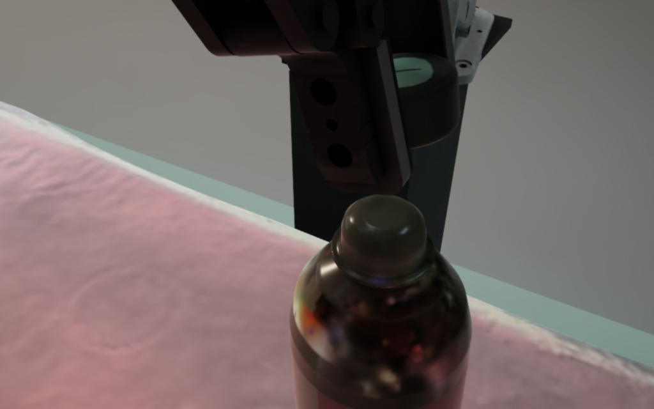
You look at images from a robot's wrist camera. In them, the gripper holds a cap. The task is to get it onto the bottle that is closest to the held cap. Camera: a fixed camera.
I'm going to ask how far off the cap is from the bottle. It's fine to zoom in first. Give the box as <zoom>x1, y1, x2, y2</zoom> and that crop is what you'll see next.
<zoom>270, 30, 540, 300</zoom>
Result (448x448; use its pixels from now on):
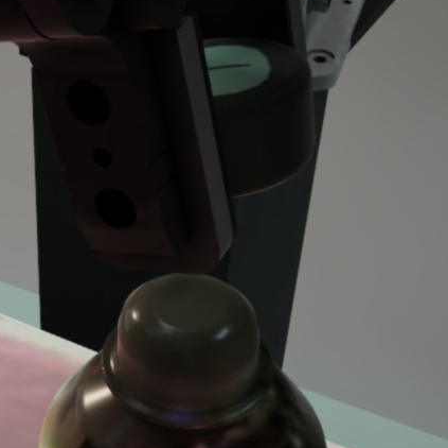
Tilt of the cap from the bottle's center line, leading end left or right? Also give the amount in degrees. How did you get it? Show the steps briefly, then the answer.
Leading end at [220, 159]
10 mm back along its center line: [216, 101]
If it were straight, that would be at [225, 104]
The difference has a component of 9.6 px left
At about 6.56 px/mm, that's 9.6 / 6.56 = 1.5 mm
Its tail end leans asin(1.5 / 10) = 9° that way, so its leading end points right
=> right, 9°
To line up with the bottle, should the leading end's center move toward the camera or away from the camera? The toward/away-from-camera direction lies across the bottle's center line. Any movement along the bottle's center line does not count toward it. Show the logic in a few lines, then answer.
Leading end at [220, 159], bottle at [190, 304]
Gap along the axis ≈ 32.8 mm
Pushed straight on, it lands at [205, 314]
Its miss has a component of 8.0 px toward the camera
Scale that way ≈ 3.67 px/mm
Offset = 8.0 / 3.67 = 2.2 mm
=> away
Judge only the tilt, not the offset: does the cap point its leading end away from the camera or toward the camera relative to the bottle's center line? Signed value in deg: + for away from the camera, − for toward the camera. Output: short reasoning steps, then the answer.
If it were straight, the cap would be seen about 57° from end-on
It's seen about 62° from end-on
Its tail end leans 62 - 57 = 5° away from the camera, so its leading end points toward the camera
=> -5
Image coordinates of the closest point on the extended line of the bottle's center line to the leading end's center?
[203, 150]
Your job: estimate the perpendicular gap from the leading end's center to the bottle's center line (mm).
3.6 mm
